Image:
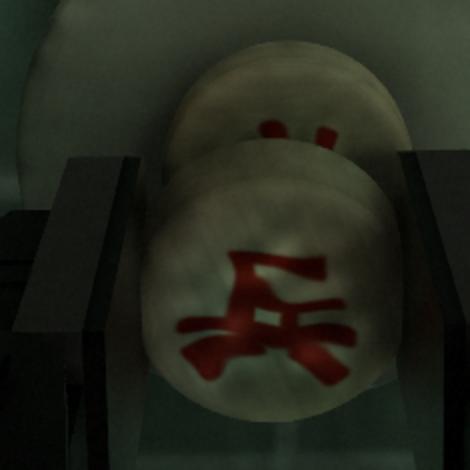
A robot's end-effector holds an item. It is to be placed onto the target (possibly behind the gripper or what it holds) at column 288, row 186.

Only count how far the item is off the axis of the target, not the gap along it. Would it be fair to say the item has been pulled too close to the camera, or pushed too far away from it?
pushed
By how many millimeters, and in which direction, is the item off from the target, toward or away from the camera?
4.5 mm away from the camera
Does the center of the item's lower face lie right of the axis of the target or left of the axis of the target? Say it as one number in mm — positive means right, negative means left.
-1.7
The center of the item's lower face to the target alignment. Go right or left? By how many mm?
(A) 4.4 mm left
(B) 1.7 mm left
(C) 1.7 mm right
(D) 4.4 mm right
C
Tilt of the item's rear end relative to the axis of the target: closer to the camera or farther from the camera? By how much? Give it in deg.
Farther, 11°
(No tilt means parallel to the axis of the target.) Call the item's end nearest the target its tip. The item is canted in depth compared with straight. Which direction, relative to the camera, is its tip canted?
Toward the camera
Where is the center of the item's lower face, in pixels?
(271, 250)
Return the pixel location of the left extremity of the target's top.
(160, 188)
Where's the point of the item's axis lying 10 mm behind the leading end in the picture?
(272, 311)
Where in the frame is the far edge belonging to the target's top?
(289, 309)
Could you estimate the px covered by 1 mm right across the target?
10.3
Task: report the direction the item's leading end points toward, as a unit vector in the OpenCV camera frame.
[-0.03, -0.31, 0.95]
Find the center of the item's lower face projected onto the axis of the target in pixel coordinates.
(289, 204)
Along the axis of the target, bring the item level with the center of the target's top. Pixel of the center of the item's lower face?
(271, 231)
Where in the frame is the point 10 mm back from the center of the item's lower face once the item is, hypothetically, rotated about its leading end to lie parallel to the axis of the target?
(270, 291)
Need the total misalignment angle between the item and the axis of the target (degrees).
11°
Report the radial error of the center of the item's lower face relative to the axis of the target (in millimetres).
4.8 mm
